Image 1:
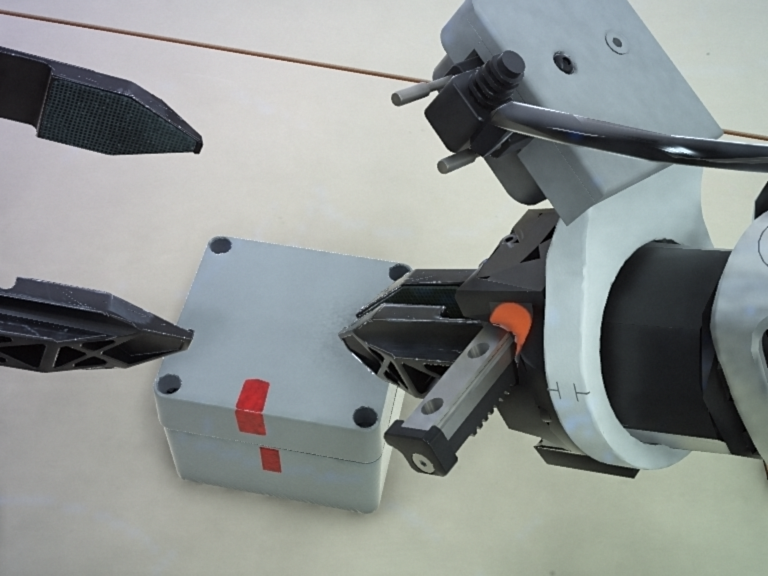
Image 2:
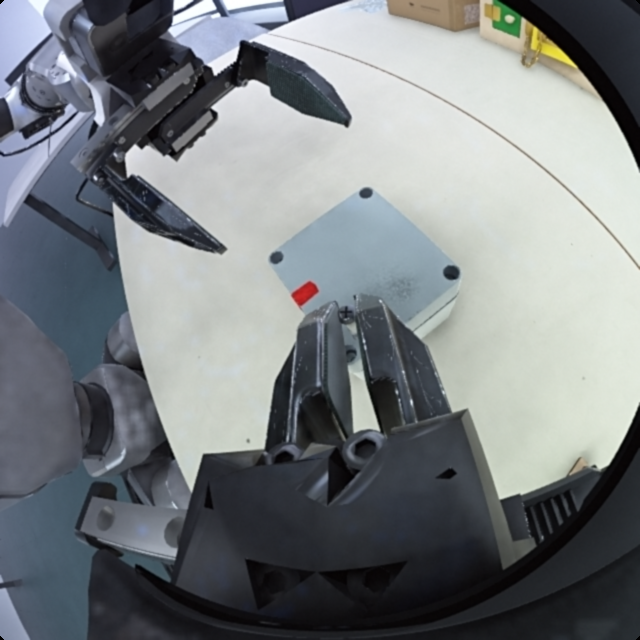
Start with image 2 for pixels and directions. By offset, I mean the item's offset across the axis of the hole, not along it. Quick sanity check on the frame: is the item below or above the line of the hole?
Above

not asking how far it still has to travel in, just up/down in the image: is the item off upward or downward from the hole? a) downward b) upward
b

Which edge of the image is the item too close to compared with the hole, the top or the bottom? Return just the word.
top

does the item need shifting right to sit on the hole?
no

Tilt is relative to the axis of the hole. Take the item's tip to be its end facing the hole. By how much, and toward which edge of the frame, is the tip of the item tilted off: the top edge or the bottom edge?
6° toward the bottom edge

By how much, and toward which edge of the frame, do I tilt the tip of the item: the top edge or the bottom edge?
6° toward the top edge

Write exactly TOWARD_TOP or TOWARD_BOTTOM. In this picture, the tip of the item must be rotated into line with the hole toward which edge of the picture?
TOWARD_TOP
